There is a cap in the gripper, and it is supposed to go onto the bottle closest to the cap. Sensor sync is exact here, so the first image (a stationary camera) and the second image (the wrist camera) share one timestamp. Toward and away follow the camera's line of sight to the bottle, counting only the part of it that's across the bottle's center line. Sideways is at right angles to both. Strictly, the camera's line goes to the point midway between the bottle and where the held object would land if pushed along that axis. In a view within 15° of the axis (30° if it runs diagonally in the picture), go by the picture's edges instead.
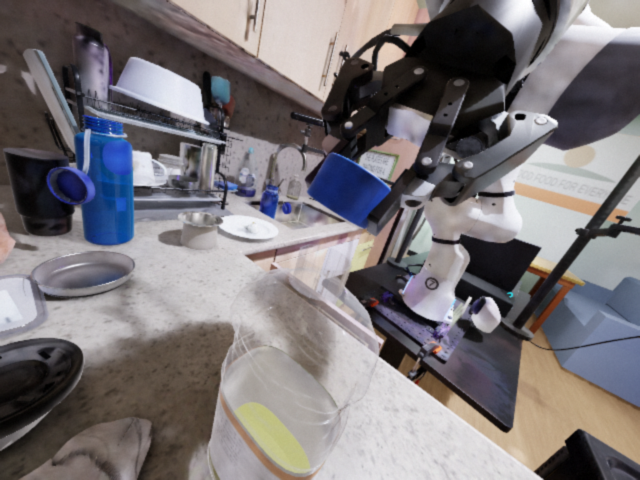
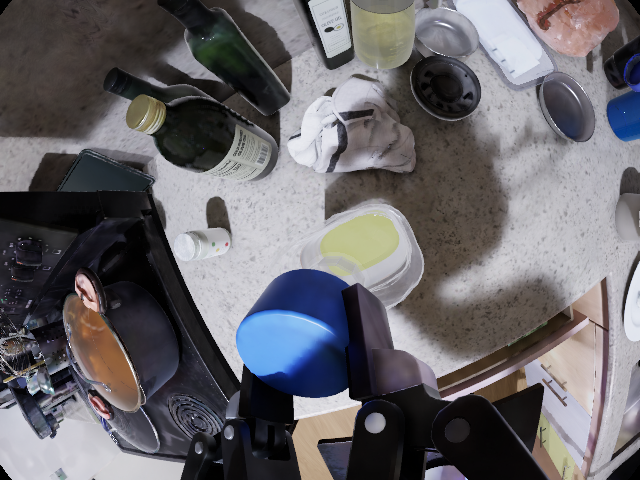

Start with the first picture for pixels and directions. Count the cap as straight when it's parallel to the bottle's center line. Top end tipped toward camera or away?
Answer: away
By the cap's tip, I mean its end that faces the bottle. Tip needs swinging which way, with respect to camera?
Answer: Away from the camera.
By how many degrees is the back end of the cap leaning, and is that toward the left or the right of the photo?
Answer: 15°, toward the right.
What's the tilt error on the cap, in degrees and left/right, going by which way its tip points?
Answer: 15° left
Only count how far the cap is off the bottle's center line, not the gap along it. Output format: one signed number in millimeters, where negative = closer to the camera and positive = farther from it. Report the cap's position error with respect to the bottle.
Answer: -2.3
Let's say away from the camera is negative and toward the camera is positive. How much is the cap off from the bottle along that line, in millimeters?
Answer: +2.3 mm
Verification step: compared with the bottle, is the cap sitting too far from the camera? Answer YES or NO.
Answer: NO
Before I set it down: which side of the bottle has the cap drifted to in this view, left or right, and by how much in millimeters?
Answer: Left, 2.4 millimeters
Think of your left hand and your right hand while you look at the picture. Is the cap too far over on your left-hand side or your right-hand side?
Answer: It's too far over on the left-hand side.
